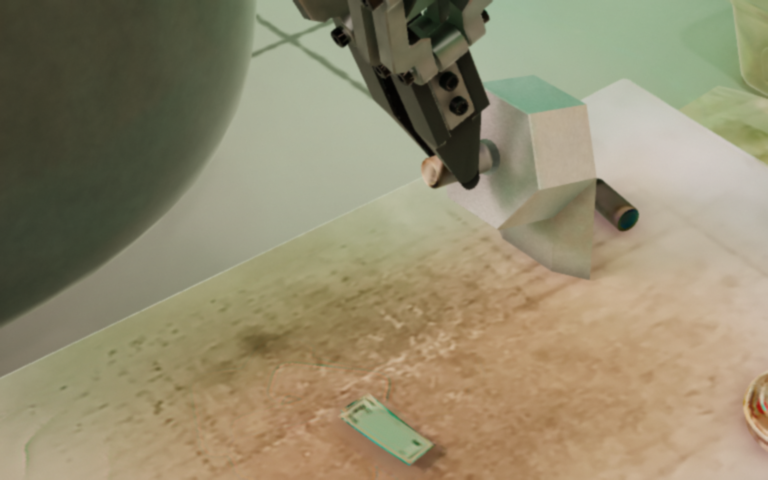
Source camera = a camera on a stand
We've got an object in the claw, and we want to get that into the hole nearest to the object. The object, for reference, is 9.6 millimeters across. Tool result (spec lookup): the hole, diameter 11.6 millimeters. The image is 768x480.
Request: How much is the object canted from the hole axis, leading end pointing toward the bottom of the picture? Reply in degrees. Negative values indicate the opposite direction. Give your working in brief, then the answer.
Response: Leading end at (483, 156)
20 mm back along its center line: (431, 173)
If it were straight, that would be at (437, 165)
The difference has a component of 6.7 px toward the bottom of the picture
At about 3.35 px/mm, that's 6.7 / 3.35 = 2.0 mm
Its back end leans asin(2.0 / 20) = 6° that way, so its leading end points toward the top of the picture
=> -6

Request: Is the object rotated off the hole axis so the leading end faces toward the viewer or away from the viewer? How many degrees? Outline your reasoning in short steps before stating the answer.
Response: If it were straight, the object would be seen about 44° from end-on
It's seen about 55° from end-on
Its back end leans 55 - 44 = 11° away from the viewer, so its leading end points toward the viewer
=> Toward, 11 degrees

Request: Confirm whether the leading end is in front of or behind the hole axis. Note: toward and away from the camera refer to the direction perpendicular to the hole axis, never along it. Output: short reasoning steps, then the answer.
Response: Leading end at (483, 156), hole at (486, 157)
Gap along the axis ≈ 6.4 mm
Pushed straight in, it lands at (497, 153)
Its miss has a component of 11.5 px toward the viewer
Scale that way ≈ 2.33 px/mm
Offset = 11.5 / 2.33 = 4.9 mm
=> In front

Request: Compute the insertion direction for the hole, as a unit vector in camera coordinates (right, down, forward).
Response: [0.73, -0.16, 0.67]

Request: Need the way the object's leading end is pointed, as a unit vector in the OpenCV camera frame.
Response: [0.81, -0.28, 0.52]
